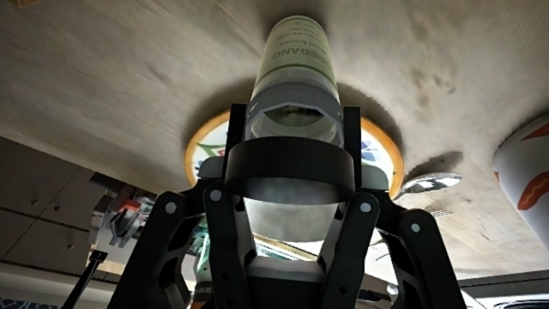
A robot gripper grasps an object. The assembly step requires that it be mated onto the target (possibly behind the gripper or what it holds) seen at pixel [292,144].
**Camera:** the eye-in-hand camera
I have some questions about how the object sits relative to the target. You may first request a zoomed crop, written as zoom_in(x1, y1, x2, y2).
zoom_in(170, 20, 390, 240)
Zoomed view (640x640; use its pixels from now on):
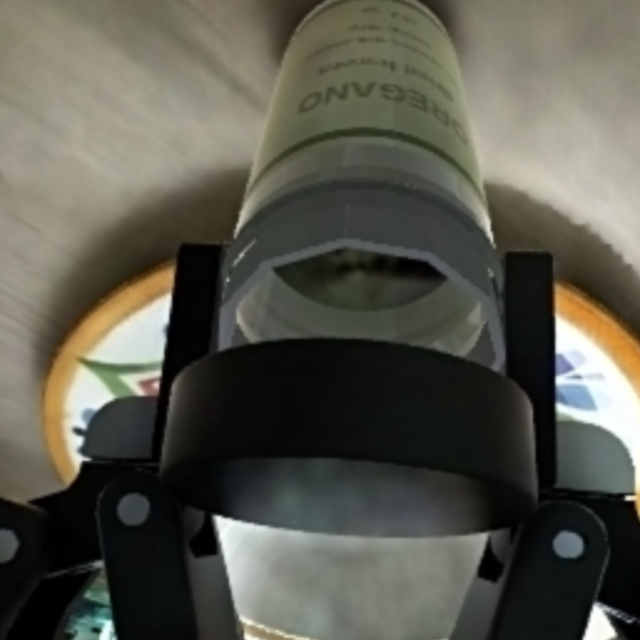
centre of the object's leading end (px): (347, 413)
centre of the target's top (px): (356, 360)
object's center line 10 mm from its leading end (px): (343, 481)
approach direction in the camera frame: [0.10, -0.74, 0.66]
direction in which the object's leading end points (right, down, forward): [0.09, -0.92, 0.37]
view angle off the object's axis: 70°
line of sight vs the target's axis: 45°
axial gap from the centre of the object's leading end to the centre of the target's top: 10.5 mm
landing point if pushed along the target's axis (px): (351, 362)
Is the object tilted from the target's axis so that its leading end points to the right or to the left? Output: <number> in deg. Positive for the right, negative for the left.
0
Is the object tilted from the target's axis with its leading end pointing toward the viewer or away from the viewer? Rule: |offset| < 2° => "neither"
toward
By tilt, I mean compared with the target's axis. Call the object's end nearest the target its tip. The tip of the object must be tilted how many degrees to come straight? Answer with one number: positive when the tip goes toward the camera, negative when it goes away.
-20°
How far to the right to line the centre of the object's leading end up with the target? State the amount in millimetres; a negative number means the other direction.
0.7
